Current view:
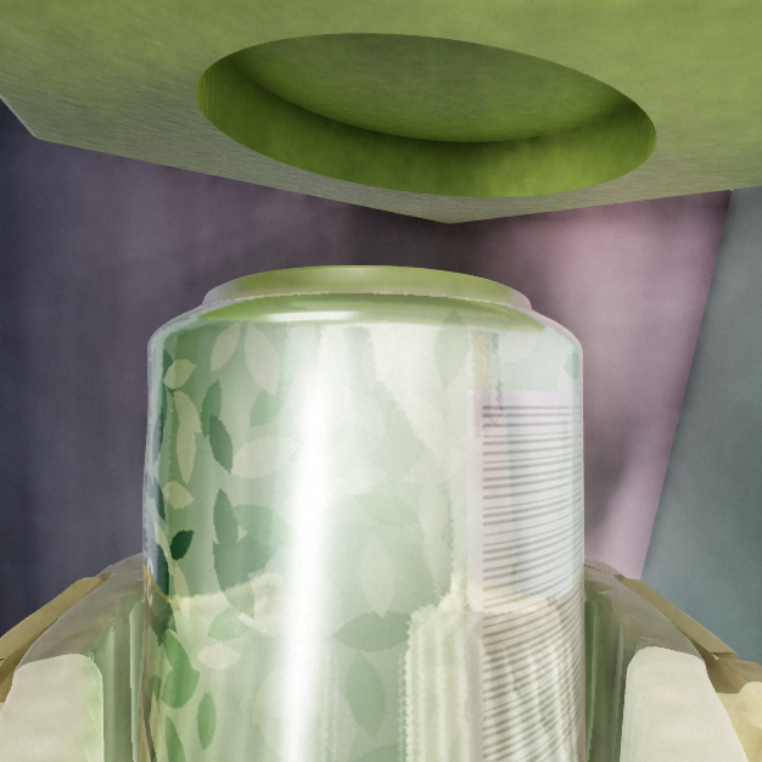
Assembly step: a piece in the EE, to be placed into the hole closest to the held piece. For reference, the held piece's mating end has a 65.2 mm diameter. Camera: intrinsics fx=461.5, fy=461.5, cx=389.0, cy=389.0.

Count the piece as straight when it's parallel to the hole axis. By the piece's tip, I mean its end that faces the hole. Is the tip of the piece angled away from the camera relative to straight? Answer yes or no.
yes

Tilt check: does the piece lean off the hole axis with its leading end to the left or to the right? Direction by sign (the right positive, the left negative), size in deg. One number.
-6

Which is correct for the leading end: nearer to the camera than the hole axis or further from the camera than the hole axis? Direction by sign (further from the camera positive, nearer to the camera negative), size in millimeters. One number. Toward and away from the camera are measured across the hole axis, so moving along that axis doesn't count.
-3

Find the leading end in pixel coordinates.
(369, 309)

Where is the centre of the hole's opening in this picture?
(421, 149)

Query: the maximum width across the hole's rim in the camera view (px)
462

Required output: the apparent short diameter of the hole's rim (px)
157

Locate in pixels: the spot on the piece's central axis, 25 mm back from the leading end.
(368, 460)

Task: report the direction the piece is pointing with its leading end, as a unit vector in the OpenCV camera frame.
[0.01, -1.00, 0.03]

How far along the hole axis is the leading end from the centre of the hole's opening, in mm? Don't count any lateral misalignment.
26 mm

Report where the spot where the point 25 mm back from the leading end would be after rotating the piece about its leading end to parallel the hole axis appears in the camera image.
(355, 451)

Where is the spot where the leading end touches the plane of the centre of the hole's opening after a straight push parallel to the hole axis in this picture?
(386, 139)

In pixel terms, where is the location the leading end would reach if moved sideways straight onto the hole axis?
(402, 312)
